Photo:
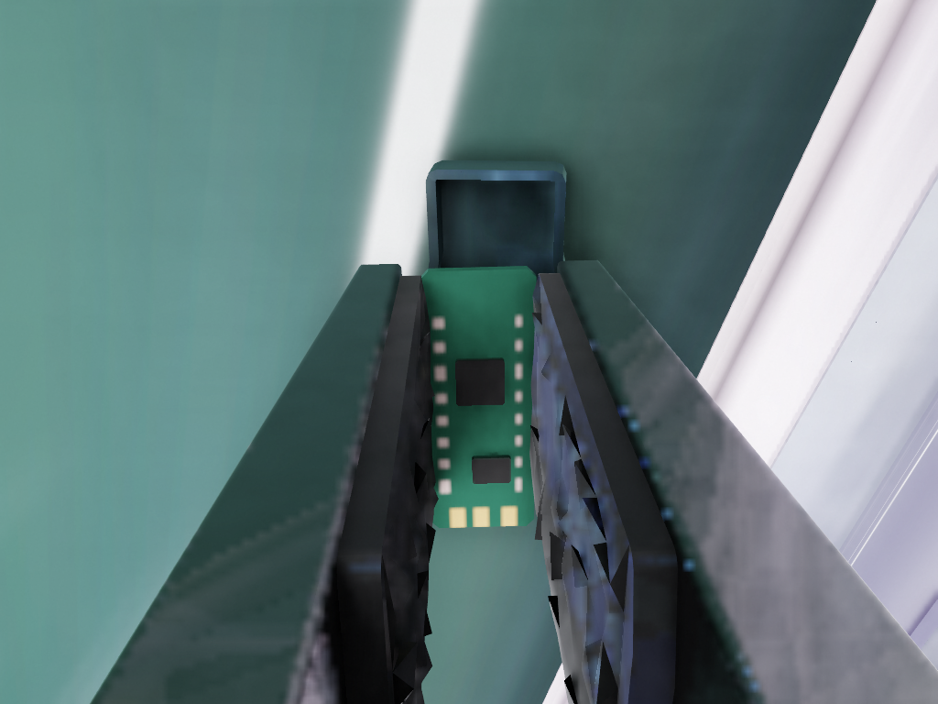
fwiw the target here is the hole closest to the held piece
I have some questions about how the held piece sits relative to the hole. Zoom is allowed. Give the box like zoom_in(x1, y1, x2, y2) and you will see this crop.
zoom_in(290, 70, 820, 600)
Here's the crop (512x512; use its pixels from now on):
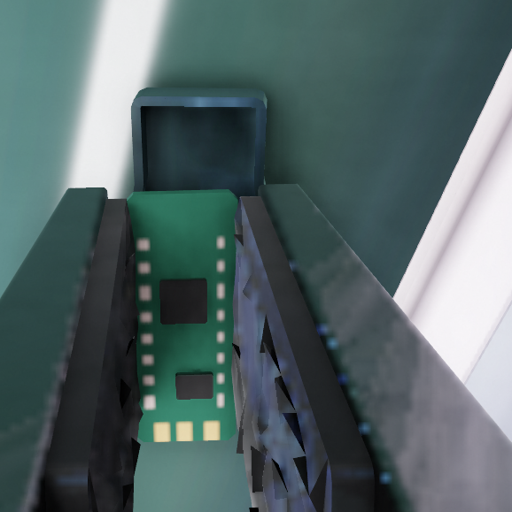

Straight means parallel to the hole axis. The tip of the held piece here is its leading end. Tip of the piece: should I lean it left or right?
Right.

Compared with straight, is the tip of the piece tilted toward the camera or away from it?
The tip is tilted 8° away from the camera.

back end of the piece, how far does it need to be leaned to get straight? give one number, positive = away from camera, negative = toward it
+8°

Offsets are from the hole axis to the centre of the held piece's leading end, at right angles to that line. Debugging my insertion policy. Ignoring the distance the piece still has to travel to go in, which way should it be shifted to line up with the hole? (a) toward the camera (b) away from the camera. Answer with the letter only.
a

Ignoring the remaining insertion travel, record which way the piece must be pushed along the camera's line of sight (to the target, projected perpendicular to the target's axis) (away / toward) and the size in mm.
Toward, 3 mm
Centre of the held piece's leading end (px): (183, 320)
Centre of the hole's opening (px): (198, 232)
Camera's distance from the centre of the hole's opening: 9.1 cm
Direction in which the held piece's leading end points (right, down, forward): [-0.01, -0.38, 0.93]

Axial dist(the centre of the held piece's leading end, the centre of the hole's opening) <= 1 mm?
No
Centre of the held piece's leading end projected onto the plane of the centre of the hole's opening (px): (198, 257)
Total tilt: 11°
